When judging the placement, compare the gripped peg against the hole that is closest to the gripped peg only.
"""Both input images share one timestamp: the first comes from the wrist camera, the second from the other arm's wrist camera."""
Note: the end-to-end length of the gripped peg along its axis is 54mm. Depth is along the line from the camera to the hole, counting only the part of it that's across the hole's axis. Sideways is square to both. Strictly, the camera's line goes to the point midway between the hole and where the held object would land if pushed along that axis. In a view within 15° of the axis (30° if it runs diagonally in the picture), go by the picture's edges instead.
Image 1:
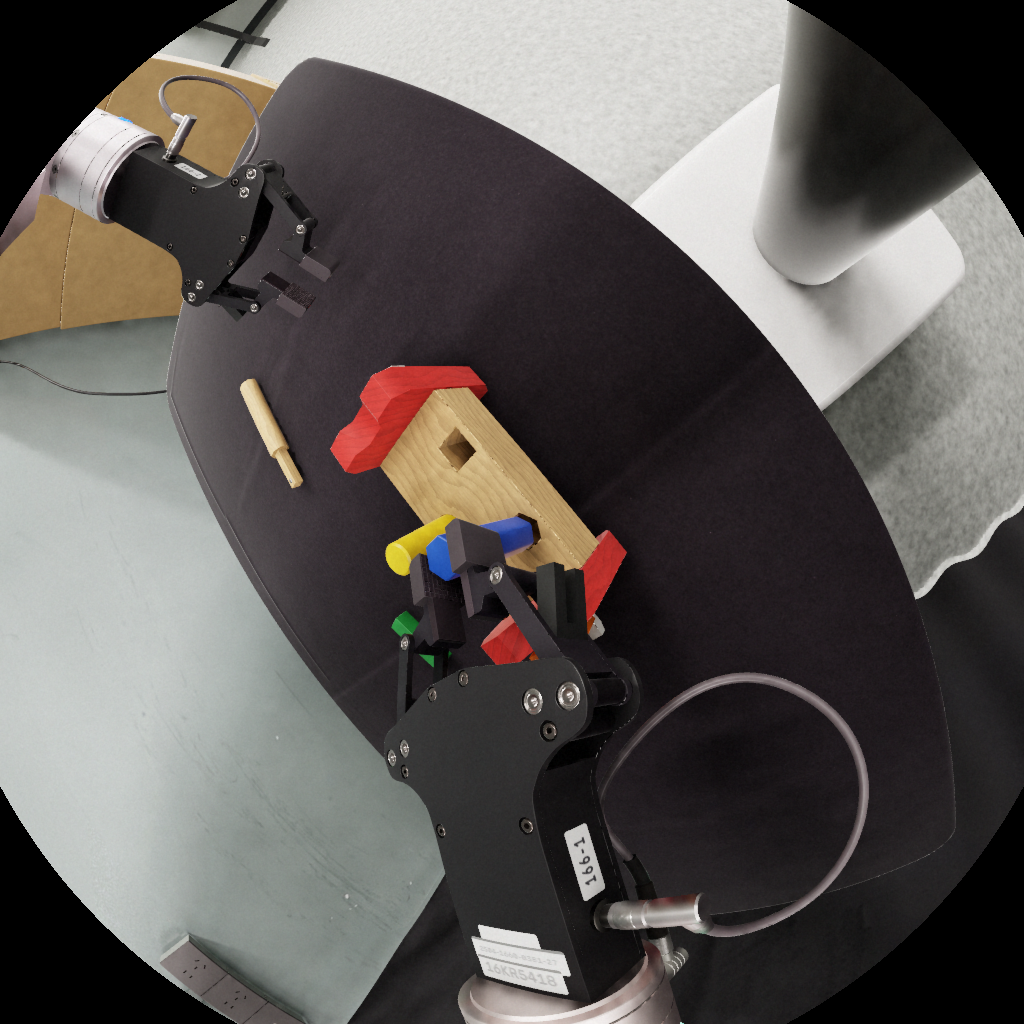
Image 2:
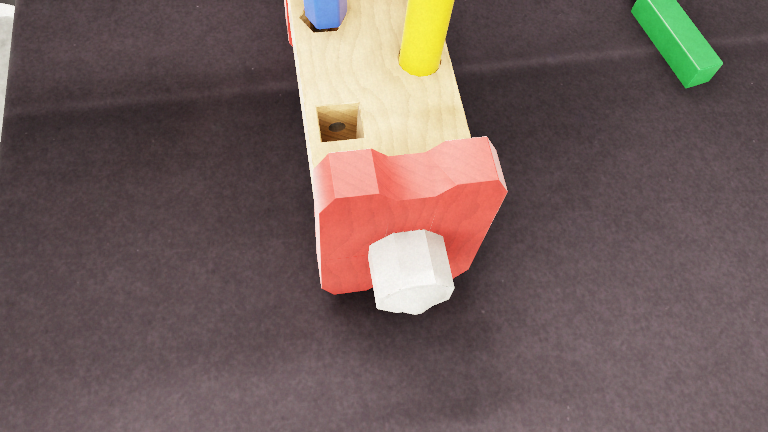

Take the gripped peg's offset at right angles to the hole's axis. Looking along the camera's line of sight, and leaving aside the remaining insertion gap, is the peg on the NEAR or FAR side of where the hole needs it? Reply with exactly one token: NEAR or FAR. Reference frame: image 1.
FAR
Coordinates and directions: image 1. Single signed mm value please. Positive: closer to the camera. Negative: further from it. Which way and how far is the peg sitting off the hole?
-1.5
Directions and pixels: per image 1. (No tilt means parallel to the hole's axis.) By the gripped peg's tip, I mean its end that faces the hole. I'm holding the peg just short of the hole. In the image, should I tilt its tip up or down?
Up
